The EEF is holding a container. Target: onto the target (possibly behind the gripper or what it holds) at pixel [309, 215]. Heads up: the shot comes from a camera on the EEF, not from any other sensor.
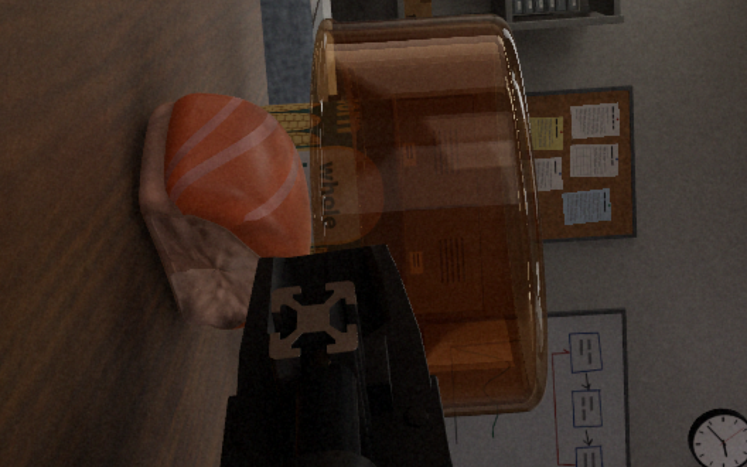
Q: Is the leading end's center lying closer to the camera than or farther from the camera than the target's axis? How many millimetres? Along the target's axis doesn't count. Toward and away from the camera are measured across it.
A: Can't tell exactly from this view: somewhere between 15.0 mm closer and 5.0 mm farther. I'd look again from closer, or from another side.
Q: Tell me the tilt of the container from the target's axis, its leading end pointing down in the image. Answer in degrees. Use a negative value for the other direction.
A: 0
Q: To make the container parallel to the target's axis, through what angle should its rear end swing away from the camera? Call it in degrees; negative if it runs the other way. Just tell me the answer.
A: 5
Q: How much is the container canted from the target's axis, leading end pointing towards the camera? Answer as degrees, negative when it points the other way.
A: -5
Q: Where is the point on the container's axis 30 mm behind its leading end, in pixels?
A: [481, 207]
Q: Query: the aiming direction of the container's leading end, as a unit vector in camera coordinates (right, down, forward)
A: [-0.99, 0.08, 0.12]
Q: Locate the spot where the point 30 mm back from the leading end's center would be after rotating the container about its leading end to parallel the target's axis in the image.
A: [480, 206]
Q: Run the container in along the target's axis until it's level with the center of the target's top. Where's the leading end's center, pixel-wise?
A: [308, 217]
